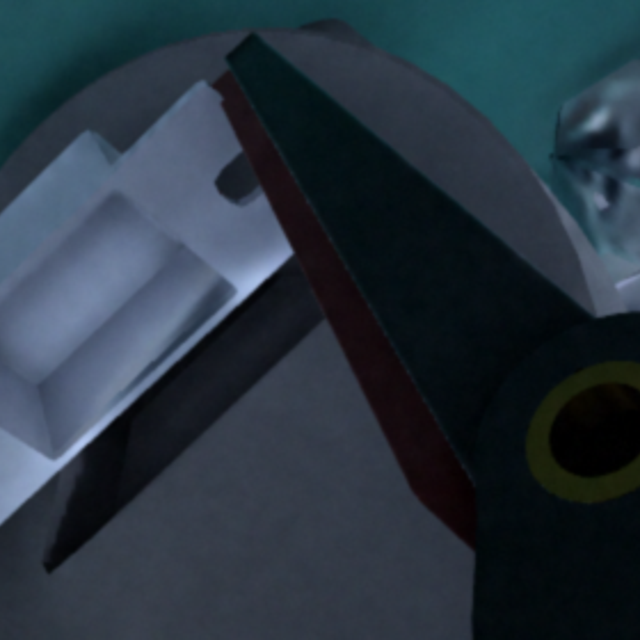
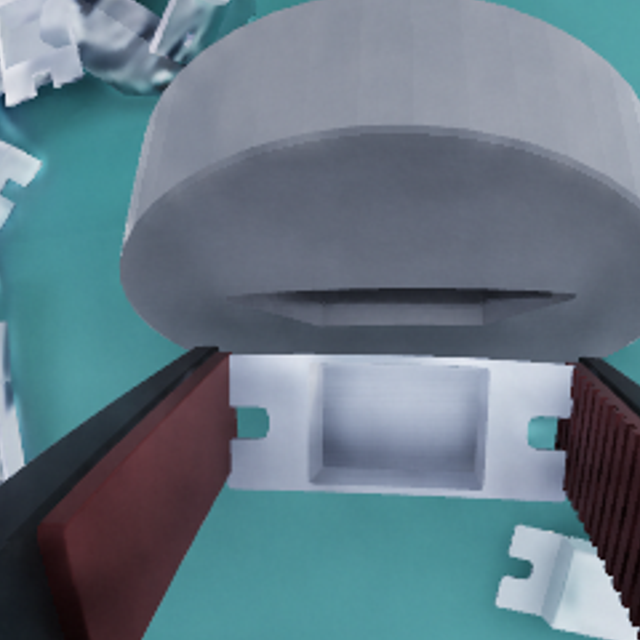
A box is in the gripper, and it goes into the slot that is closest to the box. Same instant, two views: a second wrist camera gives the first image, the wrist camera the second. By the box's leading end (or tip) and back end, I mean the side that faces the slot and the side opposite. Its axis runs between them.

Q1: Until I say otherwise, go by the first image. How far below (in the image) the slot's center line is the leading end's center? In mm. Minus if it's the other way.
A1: -0.9
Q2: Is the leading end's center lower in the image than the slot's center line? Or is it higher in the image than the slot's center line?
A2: Higher
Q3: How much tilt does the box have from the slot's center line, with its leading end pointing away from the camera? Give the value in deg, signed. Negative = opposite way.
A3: -21
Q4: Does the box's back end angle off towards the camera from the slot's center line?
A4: No
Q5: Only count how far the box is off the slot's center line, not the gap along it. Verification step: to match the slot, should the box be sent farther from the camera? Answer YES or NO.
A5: NO
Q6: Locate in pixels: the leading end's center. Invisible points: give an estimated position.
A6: (140, 350)
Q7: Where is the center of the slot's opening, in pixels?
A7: (182, 373)
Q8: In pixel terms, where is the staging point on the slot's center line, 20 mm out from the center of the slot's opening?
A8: (95, 342)
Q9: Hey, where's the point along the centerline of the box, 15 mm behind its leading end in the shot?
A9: (56, 285)
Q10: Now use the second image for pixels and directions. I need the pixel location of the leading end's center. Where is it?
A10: (400, 353)
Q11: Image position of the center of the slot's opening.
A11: (400, 307)
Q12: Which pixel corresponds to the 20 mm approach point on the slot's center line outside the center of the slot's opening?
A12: (399, 410)
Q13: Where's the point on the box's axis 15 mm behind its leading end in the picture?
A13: (398, 433)
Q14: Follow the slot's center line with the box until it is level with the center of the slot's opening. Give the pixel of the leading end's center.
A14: (400, 311)
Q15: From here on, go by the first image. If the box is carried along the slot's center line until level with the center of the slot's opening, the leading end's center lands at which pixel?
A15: (174, 362)
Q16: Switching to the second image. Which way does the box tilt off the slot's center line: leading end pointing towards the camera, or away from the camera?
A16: Towards
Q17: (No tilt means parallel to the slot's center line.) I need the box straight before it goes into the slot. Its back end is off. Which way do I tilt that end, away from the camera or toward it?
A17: Toward the camera.
